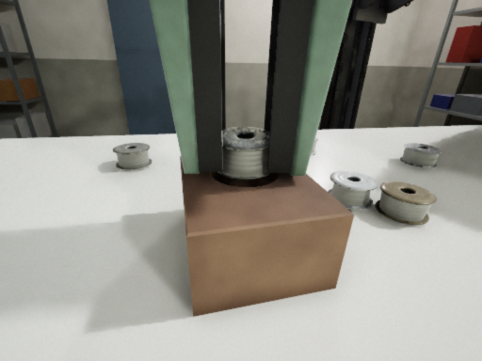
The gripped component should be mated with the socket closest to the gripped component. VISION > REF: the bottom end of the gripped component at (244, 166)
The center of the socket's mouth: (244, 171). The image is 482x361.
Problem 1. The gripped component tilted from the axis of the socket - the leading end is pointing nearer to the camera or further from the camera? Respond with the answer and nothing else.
Further

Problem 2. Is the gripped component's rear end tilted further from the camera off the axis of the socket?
No

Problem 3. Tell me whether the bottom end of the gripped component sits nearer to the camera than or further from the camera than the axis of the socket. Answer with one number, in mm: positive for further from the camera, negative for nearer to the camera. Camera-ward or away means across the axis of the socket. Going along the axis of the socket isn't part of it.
1.5

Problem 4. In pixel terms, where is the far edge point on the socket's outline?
(245, 159)

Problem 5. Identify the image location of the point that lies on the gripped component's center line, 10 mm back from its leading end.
(245, 140)

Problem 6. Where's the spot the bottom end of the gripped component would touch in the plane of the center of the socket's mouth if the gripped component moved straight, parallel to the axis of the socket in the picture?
(244, 170)

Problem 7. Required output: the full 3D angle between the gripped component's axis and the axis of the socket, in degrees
5
